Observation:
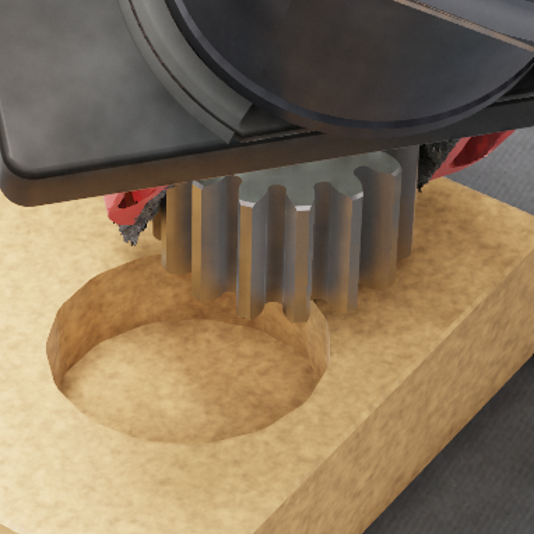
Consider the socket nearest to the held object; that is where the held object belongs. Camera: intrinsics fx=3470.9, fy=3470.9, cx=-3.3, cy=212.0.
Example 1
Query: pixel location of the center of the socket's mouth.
(188, 344)
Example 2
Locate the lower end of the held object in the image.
(282, 234)
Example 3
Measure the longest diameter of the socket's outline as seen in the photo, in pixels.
283
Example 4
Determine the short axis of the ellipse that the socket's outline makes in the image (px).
191
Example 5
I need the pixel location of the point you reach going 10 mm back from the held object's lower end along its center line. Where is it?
(284, 188)
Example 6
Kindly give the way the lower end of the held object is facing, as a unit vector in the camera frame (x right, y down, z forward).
[0.03, 0.74, 0.68]
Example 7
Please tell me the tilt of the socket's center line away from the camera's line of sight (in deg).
47.4
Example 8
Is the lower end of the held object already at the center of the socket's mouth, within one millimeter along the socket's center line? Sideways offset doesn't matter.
no
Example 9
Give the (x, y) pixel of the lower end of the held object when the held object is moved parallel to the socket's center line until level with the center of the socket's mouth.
(283, 270)
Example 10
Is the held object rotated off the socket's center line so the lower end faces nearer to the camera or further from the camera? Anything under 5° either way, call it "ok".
ok
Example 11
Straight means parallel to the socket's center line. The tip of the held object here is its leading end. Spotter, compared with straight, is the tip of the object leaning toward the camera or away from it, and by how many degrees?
Away from the camera, 2.3°
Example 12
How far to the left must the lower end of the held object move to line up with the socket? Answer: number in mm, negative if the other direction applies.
16
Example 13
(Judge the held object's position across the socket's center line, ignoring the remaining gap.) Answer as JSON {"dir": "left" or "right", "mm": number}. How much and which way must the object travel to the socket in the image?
{"dir": "left", "mm": 16}
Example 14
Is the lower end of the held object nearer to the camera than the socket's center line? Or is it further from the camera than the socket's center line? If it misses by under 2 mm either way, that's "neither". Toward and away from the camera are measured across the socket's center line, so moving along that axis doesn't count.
further
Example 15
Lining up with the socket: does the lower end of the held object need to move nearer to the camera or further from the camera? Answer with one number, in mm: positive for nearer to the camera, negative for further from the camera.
18
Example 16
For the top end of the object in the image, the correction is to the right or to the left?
left
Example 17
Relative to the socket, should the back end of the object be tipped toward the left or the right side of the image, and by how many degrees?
Toward the left side, 1.6 degrees
